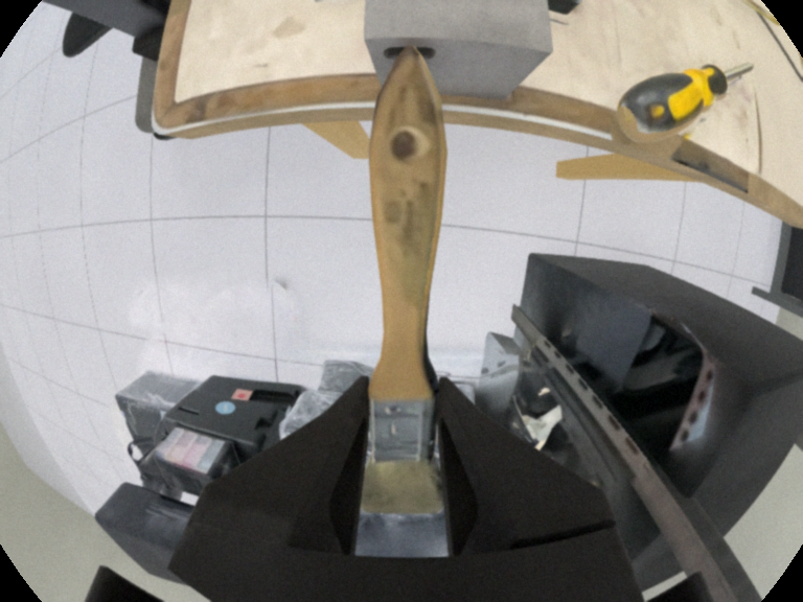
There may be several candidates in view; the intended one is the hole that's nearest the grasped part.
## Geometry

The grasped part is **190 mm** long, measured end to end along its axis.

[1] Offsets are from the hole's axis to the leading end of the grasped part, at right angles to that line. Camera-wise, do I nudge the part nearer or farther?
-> farther
